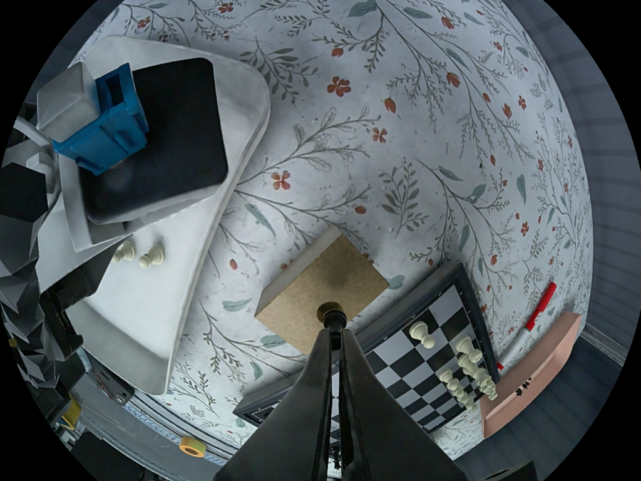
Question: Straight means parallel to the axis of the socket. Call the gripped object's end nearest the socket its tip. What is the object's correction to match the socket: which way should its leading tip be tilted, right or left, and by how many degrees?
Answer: Left, 7.5 degrees
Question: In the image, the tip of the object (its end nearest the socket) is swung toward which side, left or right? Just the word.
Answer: right
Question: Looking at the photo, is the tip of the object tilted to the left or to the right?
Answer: To the right.
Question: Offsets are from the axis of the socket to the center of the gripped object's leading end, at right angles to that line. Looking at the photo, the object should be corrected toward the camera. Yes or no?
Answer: No
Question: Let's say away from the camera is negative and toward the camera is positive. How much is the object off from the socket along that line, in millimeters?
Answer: +7.7 mm
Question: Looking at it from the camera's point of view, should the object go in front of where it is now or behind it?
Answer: behind
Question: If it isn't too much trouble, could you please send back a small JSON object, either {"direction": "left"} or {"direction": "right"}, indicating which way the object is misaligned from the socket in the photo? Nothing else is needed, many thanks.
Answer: {"direction": "right"}
